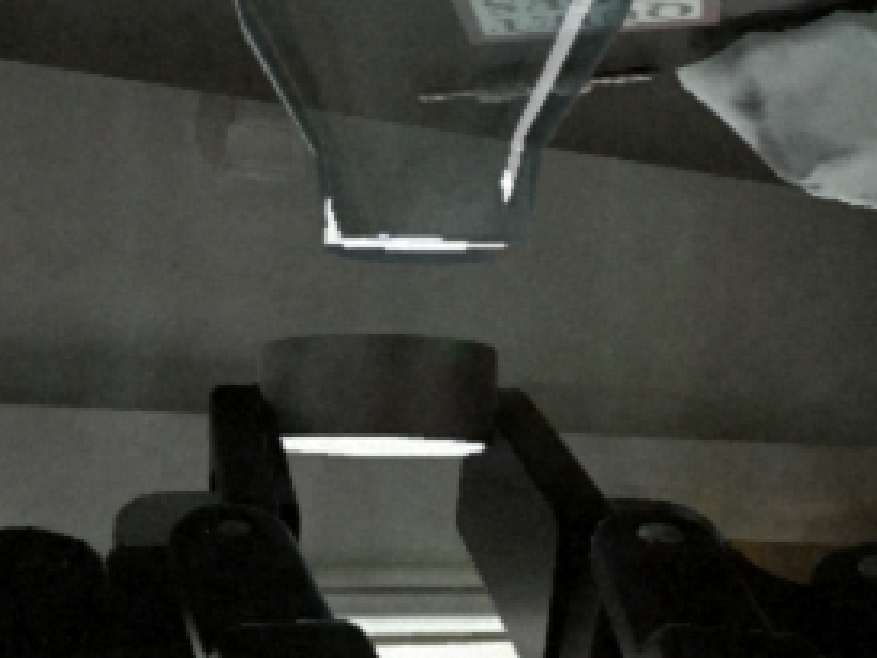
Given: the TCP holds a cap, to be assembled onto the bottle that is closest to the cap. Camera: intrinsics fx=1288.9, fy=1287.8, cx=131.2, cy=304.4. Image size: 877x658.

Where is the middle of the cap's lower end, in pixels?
x=375, y=352
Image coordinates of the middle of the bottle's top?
x=425, y=248
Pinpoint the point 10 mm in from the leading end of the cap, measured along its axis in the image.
x=375, y=430
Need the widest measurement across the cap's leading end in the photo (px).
238 px
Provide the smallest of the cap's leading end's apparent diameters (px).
34 px
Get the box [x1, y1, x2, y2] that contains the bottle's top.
[323, 229, 529, 265]
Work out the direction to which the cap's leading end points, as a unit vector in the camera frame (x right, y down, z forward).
[0.04, -0.98, 0.18]
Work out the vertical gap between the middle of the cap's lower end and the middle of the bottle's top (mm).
13.0 mm
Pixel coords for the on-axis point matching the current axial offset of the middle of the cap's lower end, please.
x=424, y=351
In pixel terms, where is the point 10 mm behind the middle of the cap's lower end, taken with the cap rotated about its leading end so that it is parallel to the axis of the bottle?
x=374, y=431
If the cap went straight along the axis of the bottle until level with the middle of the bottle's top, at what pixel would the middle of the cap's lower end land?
x=377, y=251
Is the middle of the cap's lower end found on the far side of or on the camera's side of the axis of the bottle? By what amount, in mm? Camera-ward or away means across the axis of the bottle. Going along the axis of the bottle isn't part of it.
Unclear from this view: somewhere between 3.0 mm to the camera's side and 7.0 mm to the far side. A closer look or another angle would help.
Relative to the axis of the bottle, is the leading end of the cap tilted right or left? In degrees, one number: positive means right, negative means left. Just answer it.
0
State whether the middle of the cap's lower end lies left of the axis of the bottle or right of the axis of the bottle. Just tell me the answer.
Left
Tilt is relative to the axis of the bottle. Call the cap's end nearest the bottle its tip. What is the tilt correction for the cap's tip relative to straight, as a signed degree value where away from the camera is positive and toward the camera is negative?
-3°
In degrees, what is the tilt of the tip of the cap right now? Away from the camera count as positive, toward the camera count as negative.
+3°
